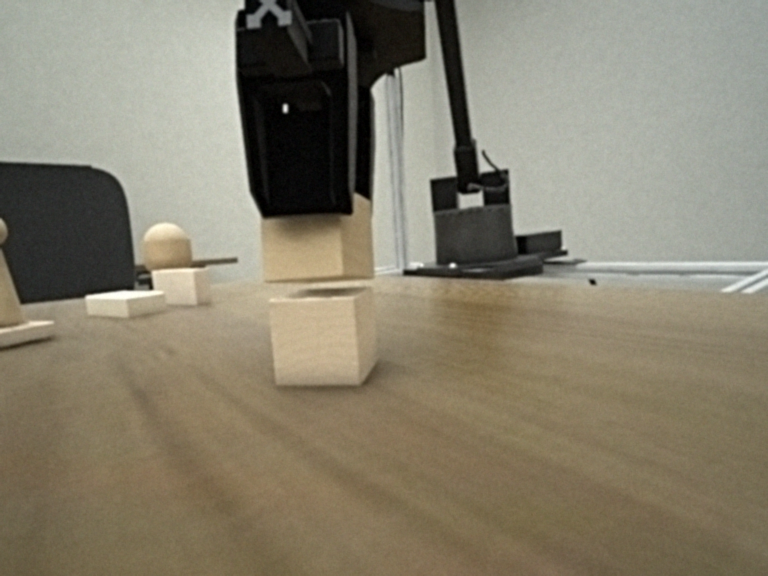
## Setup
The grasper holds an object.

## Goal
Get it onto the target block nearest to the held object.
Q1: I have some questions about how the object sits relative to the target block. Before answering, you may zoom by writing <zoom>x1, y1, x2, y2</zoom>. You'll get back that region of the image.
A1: <zoom>230, 190, 420, 380</zoom>
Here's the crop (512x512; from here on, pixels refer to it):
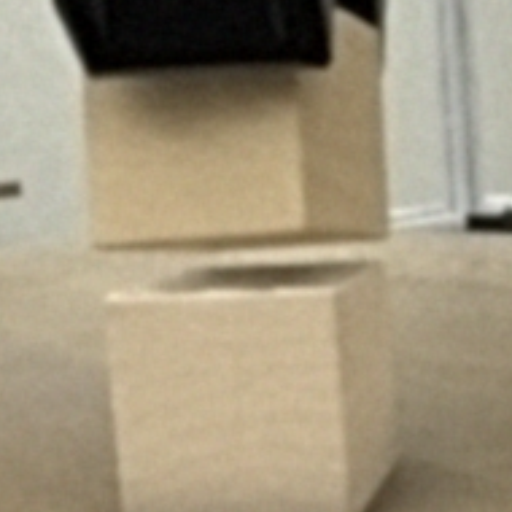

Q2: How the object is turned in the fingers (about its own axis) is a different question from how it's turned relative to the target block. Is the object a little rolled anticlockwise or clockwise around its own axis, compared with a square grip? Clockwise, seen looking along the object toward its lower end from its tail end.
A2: Clockwise

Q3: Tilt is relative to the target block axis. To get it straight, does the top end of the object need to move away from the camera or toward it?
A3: Toward

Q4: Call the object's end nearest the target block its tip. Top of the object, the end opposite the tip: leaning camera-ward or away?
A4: Away

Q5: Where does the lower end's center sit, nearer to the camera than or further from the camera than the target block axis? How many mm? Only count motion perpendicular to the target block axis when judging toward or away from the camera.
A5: Hard to tell from this view: probably between 11.0 mm nearer and 3.0 mm further. I'd look again from closer, or from another side.

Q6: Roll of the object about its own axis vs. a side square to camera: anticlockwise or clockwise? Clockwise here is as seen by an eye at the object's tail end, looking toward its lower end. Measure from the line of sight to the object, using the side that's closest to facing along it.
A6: Clockwise

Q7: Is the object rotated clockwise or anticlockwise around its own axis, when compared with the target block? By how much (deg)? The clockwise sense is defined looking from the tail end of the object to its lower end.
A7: 8° clockwise
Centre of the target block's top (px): [254, 276]
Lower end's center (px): [248, 245]
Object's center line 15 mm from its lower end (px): [242, 125]
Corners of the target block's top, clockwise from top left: [99, 297], [188, 267], [386, 258], [336, 287]
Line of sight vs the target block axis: 84°
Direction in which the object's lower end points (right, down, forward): [0.05, 1.00, -0.02]
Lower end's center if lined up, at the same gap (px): [251, 244]
